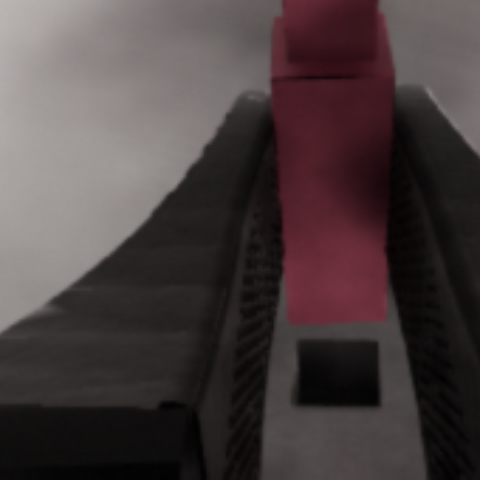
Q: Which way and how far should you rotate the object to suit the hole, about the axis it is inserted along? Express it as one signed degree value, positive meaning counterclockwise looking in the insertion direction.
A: -3.4°
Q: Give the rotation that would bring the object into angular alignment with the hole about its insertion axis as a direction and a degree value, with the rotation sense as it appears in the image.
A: clockwise 3.4 deg
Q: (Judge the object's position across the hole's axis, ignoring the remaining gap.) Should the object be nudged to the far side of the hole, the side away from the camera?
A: Yes
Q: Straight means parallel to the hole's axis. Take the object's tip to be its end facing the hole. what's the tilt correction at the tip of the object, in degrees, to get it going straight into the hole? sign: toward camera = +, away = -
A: +8.5°
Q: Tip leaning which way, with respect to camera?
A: Away from the camera.
